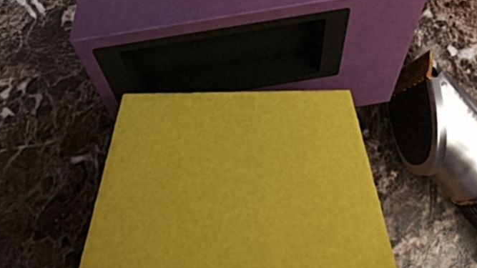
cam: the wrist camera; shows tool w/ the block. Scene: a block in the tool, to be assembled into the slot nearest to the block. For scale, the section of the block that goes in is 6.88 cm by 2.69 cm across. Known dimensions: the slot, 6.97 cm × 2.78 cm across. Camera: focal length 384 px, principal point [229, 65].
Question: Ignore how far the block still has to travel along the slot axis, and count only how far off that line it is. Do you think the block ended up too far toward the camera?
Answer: No
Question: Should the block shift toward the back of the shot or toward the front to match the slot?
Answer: Toward the front
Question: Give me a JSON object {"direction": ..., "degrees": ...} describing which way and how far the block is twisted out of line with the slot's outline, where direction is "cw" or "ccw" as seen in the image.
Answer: {"direction": "cw", "degrees": 3}
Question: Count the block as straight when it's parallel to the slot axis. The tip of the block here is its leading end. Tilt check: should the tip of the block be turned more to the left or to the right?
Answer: left
